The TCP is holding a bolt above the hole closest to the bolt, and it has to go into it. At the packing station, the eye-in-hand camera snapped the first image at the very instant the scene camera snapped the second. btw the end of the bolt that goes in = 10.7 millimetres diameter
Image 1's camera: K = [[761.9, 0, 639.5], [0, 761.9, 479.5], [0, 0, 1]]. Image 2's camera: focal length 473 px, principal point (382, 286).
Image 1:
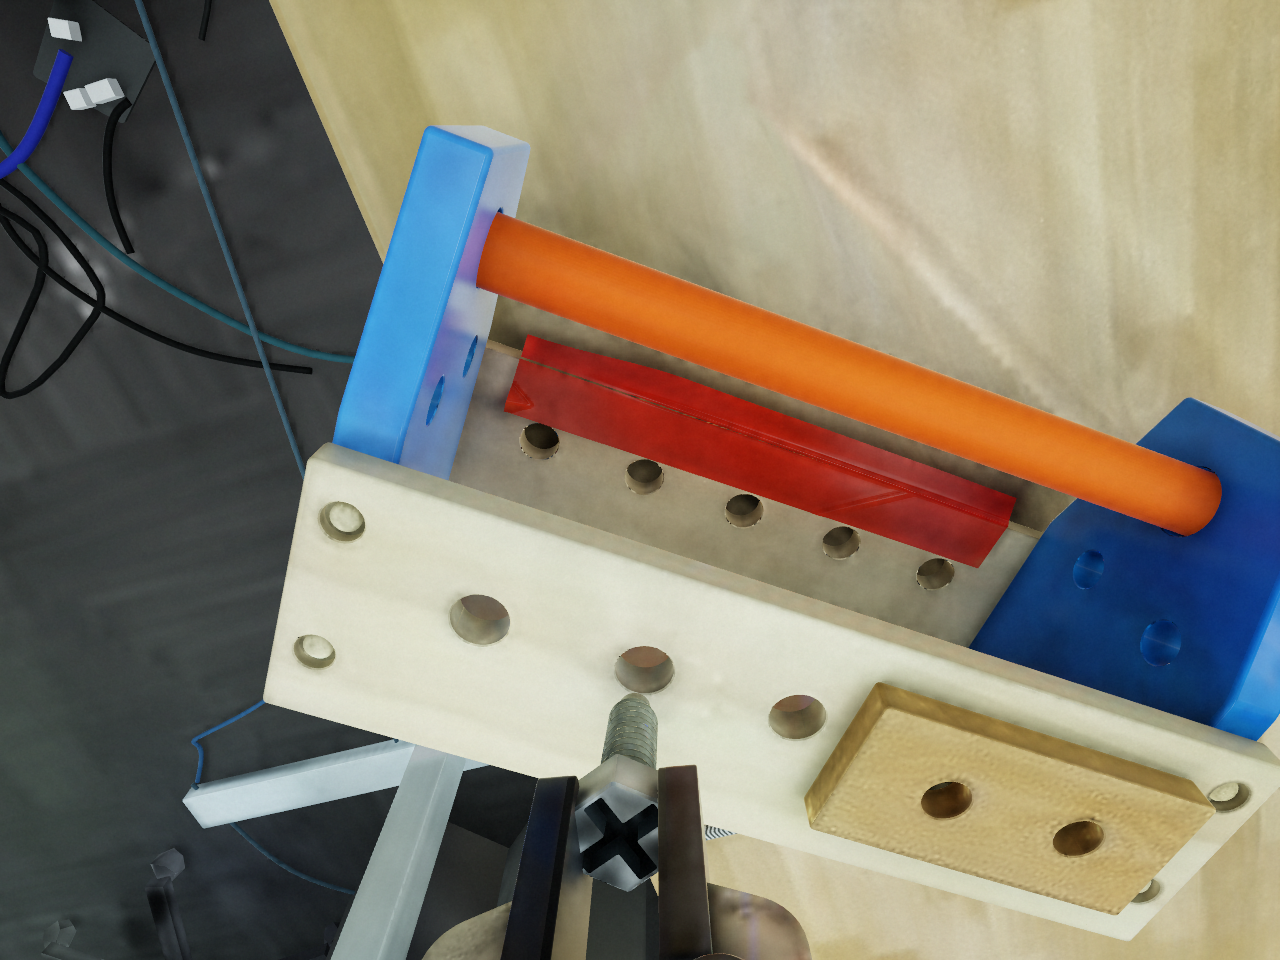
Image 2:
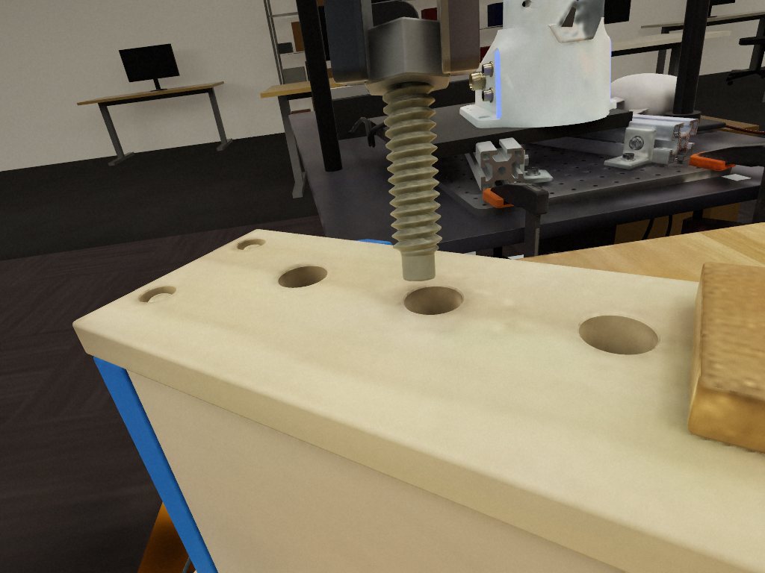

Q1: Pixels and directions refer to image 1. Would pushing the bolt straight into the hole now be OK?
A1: Not yet. Swing the bolt's tail end 17° away from the camera, pivoting on its leading end. Move the bolt 2.0 mm right and 4.4 mm toward the camera. Then guide it straight in.
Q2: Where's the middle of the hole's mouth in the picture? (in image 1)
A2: (644, 670)
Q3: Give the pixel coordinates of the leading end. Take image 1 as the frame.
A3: (634, 706)
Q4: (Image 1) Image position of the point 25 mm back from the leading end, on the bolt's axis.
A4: (629, 760)
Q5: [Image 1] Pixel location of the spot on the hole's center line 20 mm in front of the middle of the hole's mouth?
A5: (643, 731)
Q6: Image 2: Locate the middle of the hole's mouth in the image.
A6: (432, 298)
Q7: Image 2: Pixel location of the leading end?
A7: (419, 279)
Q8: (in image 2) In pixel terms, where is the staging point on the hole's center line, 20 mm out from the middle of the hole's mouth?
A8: (426, 219)
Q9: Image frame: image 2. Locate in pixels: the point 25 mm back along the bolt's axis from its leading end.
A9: (412, 164)
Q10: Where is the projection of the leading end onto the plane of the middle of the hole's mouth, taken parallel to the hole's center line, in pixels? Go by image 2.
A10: (421, 308)
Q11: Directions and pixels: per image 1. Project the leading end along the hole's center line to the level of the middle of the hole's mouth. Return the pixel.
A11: (635, 685)
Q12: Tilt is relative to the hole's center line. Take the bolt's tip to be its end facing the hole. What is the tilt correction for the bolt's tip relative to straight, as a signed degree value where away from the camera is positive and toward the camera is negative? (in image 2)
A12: +17°
